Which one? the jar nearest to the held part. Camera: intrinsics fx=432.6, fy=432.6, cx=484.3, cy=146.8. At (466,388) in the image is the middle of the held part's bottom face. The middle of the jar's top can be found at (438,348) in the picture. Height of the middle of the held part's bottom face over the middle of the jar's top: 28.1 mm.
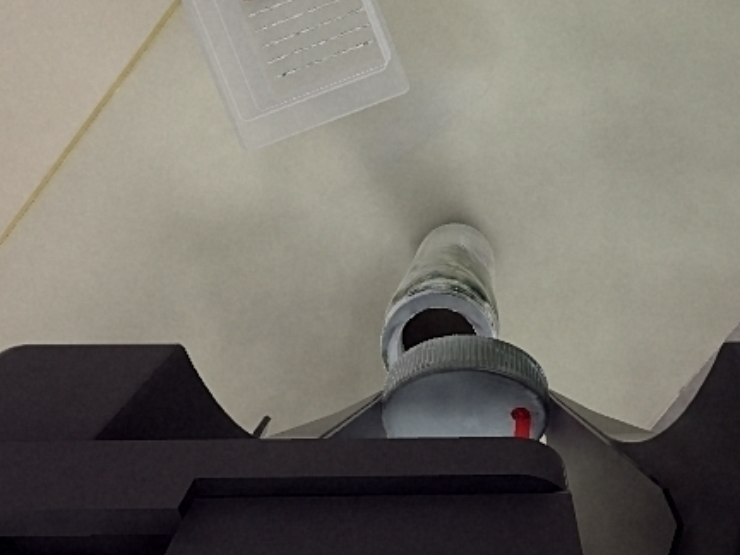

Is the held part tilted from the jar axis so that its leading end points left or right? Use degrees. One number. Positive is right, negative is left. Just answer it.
-3
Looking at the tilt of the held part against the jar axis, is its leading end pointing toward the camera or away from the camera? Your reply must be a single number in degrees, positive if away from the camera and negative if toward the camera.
-25
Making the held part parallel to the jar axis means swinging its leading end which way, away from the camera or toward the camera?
away
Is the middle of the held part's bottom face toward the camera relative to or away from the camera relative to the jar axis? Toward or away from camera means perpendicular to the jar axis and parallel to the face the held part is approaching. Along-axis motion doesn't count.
toward
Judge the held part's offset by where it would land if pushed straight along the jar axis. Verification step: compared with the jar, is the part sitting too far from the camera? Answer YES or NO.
NO
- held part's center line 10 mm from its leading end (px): (465,419)
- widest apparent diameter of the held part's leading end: 162 px
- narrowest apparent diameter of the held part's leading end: 102 px
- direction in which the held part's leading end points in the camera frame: [0.00, -0.46, 0.89]
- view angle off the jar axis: 28°
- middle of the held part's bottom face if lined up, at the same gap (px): (429,392)
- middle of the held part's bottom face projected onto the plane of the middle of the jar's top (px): (469,345)
